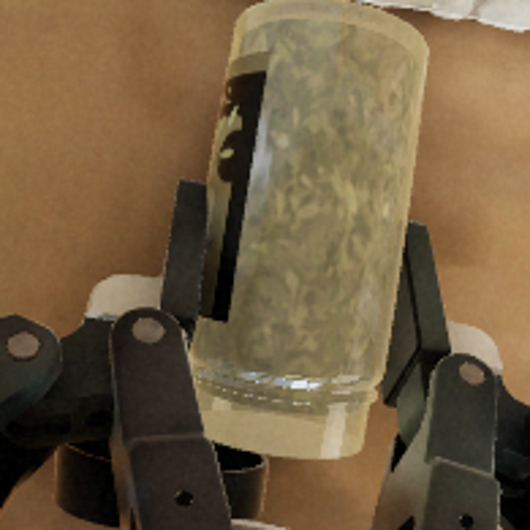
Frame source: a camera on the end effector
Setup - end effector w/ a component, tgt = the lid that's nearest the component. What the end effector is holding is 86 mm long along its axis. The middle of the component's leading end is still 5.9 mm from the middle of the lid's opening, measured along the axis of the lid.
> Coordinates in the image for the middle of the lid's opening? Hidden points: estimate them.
[163, 446]
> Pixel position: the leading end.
[272, 432]
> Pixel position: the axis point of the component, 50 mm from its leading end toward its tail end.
[308, 195]
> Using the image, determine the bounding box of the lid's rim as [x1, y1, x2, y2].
[62, 426, 262, 471]
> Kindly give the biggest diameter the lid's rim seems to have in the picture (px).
202 px
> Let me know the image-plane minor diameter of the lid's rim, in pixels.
39 px
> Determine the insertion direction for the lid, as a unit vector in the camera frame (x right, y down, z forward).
[-0.12, 0.99, -0.09]
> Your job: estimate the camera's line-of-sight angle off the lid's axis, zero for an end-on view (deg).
79 deg
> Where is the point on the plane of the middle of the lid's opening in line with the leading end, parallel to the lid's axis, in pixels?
[269, 459]
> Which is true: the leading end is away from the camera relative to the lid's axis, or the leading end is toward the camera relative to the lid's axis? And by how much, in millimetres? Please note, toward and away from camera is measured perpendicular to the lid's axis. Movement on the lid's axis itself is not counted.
Can't tell exactly from this view: probably between 8 mm toward and 4 mm away. I'd look again from closer, or from another side.
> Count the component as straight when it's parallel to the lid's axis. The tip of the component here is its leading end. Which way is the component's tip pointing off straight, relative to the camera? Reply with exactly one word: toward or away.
away
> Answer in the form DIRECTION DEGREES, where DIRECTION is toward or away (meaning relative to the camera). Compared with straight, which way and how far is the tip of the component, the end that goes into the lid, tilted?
away 4
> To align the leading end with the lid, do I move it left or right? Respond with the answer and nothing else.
Left
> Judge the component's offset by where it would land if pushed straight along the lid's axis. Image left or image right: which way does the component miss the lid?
Image right
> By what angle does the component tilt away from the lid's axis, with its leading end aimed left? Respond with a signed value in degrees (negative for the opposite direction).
1
